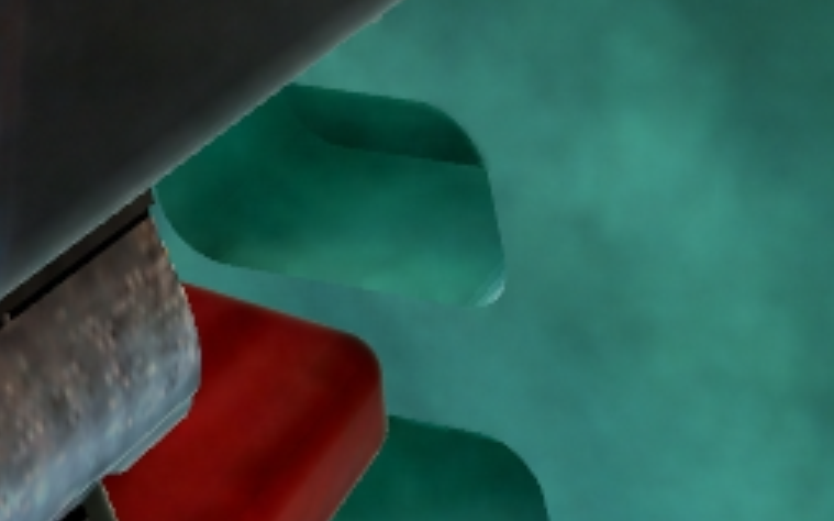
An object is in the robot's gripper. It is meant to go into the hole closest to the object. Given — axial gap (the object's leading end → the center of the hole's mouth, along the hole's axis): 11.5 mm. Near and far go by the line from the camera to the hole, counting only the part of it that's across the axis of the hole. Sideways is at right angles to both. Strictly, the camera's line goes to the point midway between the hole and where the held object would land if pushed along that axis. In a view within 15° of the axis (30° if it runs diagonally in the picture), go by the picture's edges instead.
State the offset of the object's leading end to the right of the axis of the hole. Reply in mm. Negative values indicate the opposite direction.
3.8
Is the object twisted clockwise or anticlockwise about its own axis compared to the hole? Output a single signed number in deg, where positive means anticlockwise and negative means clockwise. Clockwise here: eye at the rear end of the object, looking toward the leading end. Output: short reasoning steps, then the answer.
Across its leading end, its midline runs from (110, 293) to (396, 381)
Matched to the hole, that would run from (116, 314) to (393, 359)
So it's rolled about 10° clockwise
Final answer: -10
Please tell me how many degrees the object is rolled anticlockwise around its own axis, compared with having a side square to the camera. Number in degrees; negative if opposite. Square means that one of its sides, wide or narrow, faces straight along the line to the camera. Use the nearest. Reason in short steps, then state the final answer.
Across its leading end, its midline runs from (110, 293) to (396, 381)
Square to the camera, that would run from (120, 238) to (379, 432)
So it's rolled about 31° anticlockwise
Final answer: 31
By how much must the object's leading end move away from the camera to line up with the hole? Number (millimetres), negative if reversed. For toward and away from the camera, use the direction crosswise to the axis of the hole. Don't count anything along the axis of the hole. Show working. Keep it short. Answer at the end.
Leading end at (251, 336), hole at (315, 186)
Gap along the axis ≈ 11.5 mm
Pushed straight in, it lands at (344, 236)
Its miss has a component of 17.1 px further from the camera
Scale that way ≈ 9.98 px/mm
Offset = 17.1 / 9.98 = 1.7 mm
Final answer: -1.7
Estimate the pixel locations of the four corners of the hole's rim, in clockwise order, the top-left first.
(119, 59), (477, 107), (513, 314), (173, 255)
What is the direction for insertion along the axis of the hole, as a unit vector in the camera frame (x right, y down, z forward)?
[0.36, -0.49, 0.79]
